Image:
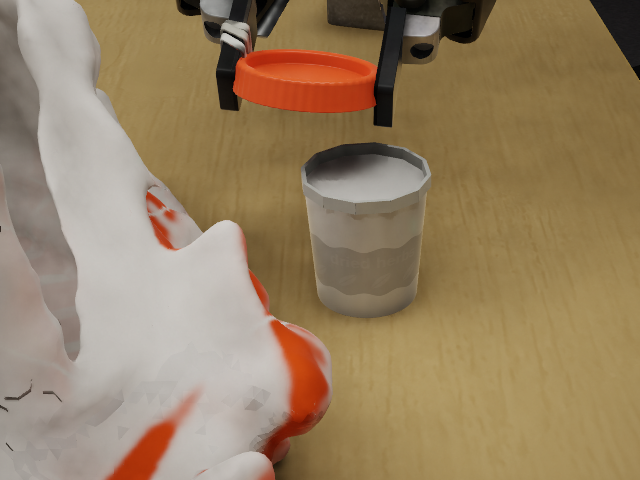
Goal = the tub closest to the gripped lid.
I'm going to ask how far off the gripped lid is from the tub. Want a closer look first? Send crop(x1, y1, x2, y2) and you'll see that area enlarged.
crop(180, 0, 550, 370)
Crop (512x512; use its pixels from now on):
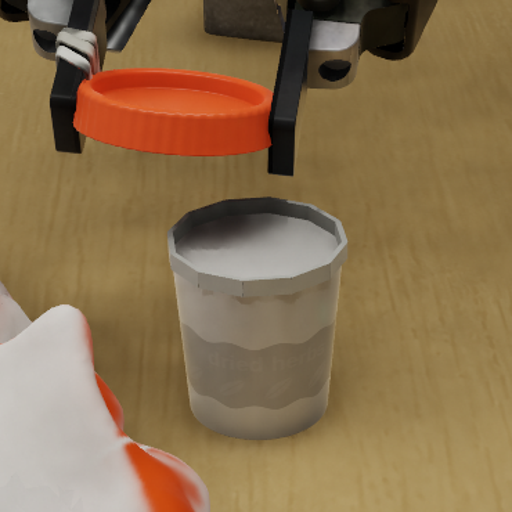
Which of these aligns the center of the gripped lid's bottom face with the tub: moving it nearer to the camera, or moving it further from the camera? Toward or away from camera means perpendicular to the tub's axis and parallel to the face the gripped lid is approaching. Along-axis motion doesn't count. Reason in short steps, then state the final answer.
Bottom at (175, 129), tub at (256, 236)
Gap along the axis ≈ 23.2 mm
Pushed straight on, it lands at (178, 212)
Its miss has a component of 26.5 px further from the camera
Scale that way ≈ 1.79 px/mm
Offset = 26.5 / 1.79 = 14.8 mm
Answer: Nearer
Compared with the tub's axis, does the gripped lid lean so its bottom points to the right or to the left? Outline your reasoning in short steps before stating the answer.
Bottom at (175, 129)
10 mm back along its center line: (178, 90)
If it were straight, that would be at (173, 92)
The difference has a component of 4.4 px to the right
At about 4.02 px/mm, that's 4.4 / 4.02 = 1.1 mm
Its upper end leans asin(1.1 / 10) = 6° that way, so its bottom points to the left
Answer: Left
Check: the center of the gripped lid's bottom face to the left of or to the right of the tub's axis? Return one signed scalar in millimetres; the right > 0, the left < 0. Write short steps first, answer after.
Bottom at (175, 129), tub at (256, 236)
Gap along the axis ≈ 23.2 mm
Pushed straight on, it lands at (178, 212)
Its miss has a component of 77.3 px to the left
Scale that way ≈ 3.94 px/mm
Offset = 77.3 / 3.94 = 19.6 mm
Answer: -19.6
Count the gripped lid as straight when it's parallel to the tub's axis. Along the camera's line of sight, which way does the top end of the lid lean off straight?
Away from the camera
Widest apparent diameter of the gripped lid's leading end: 206 px
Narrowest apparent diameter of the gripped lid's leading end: 49 px
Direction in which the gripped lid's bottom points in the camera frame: [-0.08, 0.93, 0.35]
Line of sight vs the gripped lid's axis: 76°
